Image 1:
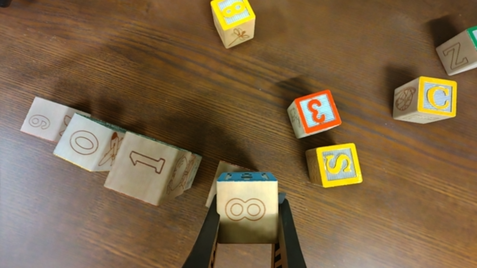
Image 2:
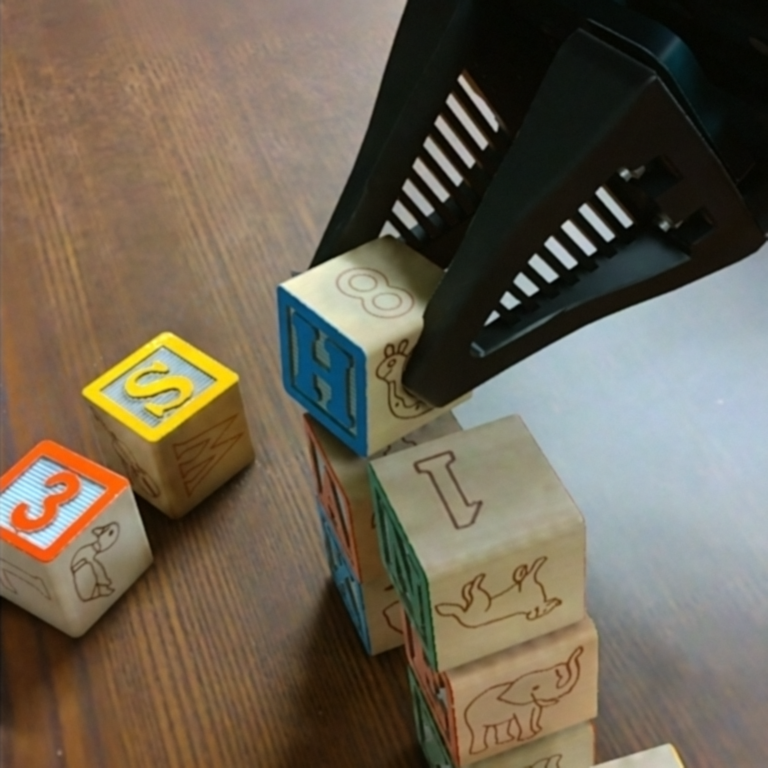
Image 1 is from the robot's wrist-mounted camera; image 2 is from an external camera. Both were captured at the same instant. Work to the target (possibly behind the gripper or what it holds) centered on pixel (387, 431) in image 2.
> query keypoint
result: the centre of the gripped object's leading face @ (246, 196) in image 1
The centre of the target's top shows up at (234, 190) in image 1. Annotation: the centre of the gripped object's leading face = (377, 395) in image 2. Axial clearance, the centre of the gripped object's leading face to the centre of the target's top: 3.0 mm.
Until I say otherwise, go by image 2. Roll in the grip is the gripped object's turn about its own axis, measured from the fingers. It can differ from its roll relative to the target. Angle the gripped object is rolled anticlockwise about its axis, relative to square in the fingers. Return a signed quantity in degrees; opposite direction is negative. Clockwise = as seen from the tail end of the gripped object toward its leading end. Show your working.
Across its leading end, its midline runs from (323, 425) to (428, 367)
Square in the fingers, that would run from (319, 422) to (432, 370)
So it's rolled about 5° anticlockwise
Answer: 5

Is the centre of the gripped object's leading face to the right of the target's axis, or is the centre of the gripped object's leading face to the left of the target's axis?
left

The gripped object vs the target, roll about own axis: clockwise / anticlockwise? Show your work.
Across its leading end, its midline runs from (323, 425) to (428, 367)
Matched to the target, that would run from (312, 412) to (439, 379)
So it's rolled about 18° anticlockwise
Answer: anticlockwise

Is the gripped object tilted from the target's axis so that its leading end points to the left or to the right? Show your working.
Leading end at (377, 395)
20 mm back along its center line: (376, 324)
If it were straight, that would be at (368, 328)
The difference has a component of 8.9 px to the right
At about 4.77 px/mm, that's 8.9 / 4.77 = 1.9 mm
Its tail end leans asin(1.9 / 20) = 5° that way, so its leading end points to the left
Answer: left

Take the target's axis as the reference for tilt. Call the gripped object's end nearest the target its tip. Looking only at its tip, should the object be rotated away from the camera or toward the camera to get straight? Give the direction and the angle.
Away from the camera, 3°

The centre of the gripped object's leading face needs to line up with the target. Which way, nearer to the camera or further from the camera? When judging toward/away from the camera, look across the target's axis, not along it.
nearer

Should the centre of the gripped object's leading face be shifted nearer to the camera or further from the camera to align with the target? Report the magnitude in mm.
nearer, 8.1 mm

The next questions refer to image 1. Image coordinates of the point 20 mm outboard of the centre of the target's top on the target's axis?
(233, 194)

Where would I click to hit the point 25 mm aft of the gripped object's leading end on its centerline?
(247, 209)

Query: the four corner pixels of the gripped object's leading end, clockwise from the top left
(222, 172), (270, 172), (271, 221), (222, 221)

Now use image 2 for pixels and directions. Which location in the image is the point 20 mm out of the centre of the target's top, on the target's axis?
(379, 363)

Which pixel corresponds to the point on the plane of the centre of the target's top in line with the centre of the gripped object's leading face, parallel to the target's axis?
(378, 405)

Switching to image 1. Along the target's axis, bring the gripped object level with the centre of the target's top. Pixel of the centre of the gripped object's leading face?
(246, 196)
